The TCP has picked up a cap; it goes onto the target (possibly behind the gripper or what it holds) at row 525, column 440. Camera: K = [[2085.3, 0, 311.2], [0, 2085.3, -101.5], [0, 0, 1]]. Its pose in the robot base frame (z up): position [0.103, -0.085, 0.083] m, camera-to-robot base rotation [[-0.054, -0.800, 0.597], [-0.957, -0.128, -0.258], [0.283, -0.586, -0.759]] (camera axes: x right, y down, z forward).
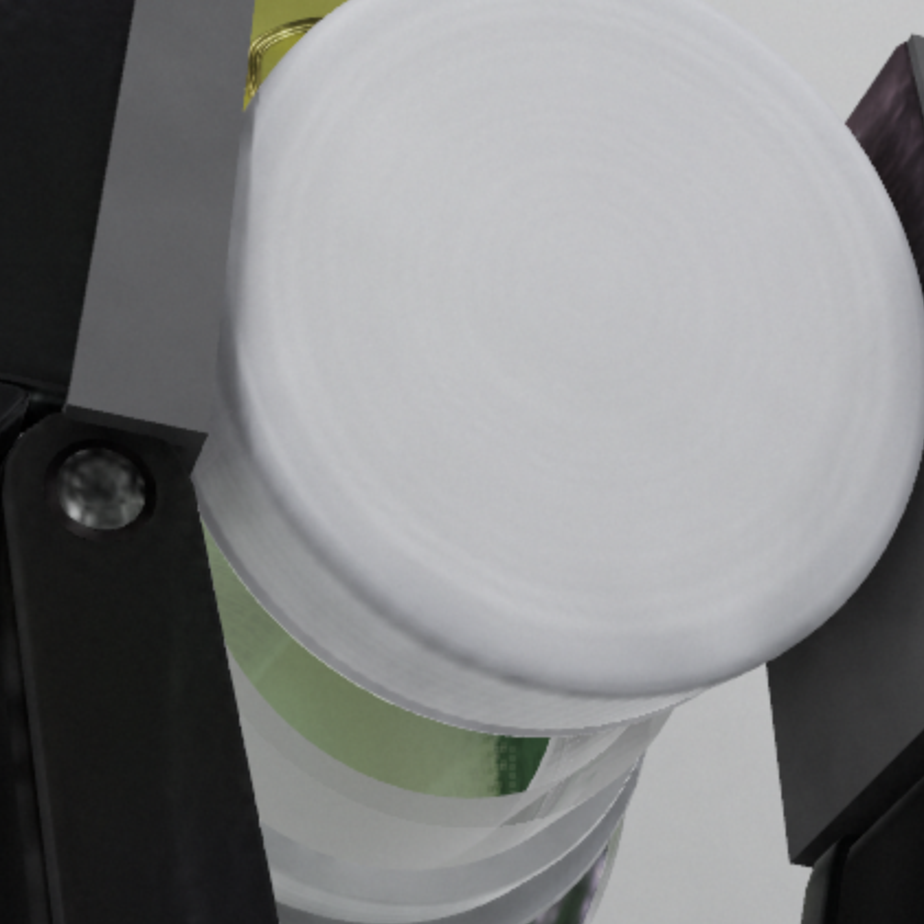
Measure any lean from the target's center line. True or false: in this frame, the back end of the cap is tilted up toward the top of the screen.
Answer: False

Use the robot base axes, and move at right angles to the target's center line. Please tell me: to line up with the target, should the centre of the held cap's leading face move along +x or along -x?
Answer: -x

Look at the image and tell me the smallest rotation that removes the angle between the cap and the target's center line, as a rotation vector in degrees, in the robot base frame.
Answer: [3, 8, 0]

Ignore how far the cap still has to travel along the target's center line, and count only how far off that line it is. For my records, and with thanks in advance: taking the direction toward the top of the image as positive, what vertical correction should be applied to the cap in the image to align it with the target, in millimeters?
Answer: -2.4 mm

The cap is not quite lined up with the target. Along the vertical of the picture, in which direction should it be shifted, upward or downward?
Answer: Downward

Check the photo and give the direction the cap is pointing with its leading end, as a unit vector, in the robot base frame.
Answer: [0.15, -0.05, -0.99]
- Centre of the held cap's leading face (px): [510, 354]
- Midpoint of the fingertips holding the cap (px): [517, 101]
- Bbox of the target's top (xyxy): [161, 267, 704, 829]
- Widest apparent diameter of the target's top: 589 px
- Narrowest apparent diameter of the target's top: 505 px
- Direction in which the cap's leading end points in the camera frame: [-0.24, 0.47, 0.85]
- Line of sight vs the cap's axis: 25°
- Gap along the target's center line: 18.9 mm
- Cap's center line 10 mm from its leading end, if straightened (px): [580, 272]
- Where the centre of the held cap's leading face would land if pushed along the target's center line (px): [401, 483]
